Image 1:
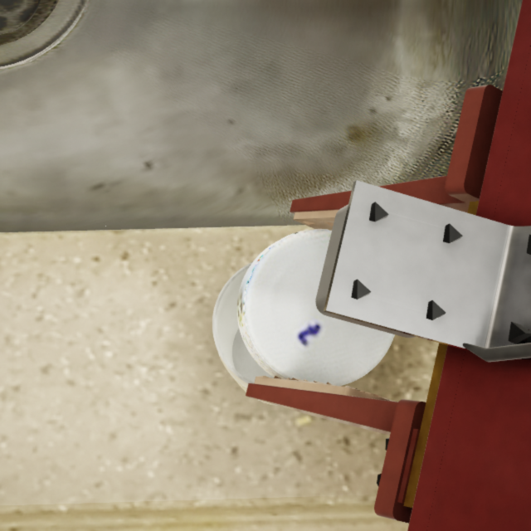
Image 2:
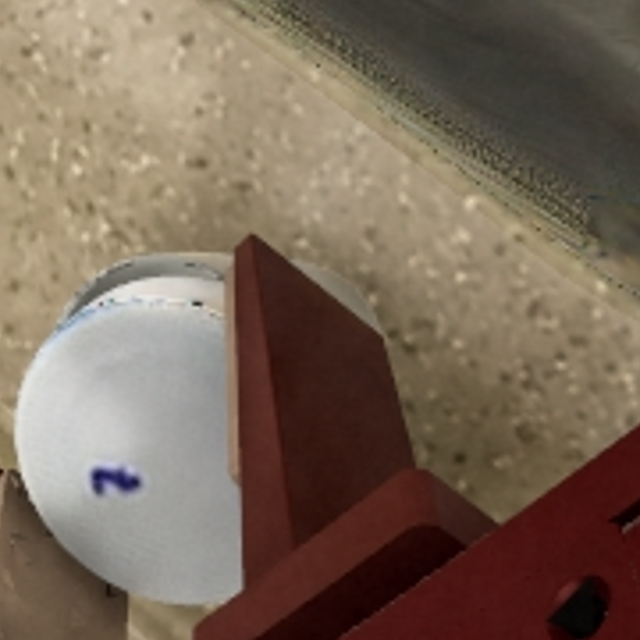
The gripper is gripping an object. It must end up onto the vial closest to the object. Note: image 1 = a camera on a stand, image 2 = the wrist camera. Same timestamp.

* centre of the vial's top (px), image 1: [282, 322]
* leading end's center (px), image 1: [313, 310]
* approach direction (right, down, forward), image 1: [0.01, 0.23, 0.97]
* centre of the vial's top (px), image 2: [160, 393]
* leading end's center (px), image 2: [189, 431]
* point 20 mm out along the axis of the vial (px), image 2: [89, 412]
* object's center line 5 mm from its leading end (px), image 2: [176, 445]
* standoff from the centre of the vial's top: 7.5 mm
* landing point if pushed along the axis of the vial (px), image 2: [212, 423]
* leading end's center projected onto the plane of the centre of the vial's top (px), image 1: [313, 316]
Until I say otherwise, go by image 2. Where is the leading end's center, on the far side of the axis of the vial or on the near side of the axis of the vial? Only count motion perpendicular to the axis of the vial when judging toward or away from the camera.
near side
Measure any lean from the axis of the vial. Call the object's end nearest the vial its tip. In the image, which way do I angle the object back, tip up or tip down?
Tip down
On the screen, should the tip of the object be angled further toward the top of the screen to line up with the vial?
No
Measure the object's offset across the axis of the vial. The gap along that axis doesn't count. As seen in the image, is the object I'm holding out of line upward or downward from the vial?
downward
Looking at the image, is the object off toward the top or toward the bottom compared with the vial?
It's off toward the bottom of the image.
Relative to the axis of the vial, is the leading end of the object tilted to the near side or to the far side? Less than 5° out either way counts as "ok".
ok
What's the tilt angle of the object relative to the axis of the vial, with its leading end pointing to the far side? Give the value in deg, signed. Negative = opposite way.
2
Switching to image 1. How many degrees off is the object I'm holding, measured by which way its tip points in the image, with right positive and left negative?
-12°
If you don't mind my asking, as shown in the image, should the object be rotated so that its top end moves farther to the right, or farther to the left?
Its top end should move 12° farther to the left.
